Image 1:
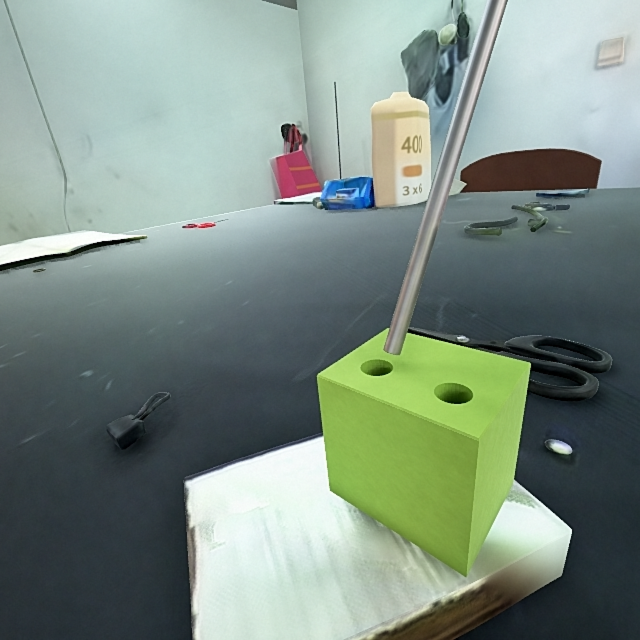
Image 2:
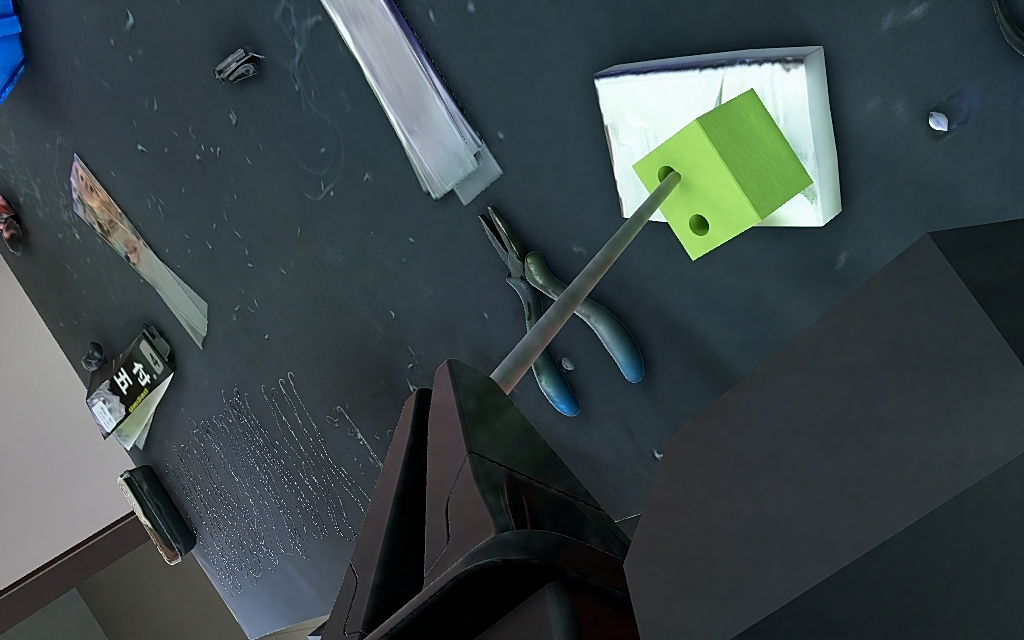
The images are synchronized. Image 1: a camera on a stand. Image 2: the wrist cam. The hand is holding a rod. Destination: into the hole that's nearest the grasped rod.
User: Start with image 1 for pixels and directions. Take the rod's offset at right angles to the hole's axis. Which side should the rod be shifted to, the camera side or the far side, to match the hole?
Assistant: The camera side, 3 mm.
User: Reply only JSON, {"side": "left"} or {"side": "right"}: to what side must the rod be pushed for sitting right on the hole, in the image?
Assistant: {"side": "left"}
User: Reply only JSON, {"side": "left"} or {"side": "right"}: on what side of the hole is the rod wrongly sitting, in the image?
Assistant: {"side": "right"}
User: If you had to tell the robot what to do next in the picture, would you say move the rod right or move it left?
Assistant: I'd say move it left.
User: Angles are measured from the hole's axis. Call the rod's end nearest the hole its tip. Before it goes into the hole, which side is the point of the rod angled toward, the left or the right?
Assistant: It's angled toward the left.
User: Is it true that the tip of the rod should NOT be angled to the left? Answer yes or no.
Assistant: yes
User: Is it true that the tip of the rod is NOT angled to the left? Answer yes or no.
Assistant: no
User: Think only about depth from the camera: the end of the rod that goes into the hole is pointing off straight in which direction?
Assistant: Toward the camera
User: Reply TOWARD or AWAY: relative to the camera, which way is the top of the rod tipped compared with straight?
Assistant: AWAY
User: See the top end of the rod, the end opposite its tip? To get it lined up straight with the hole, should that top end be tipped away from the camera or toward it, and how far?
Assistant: Toward the camera, 16 degrees.
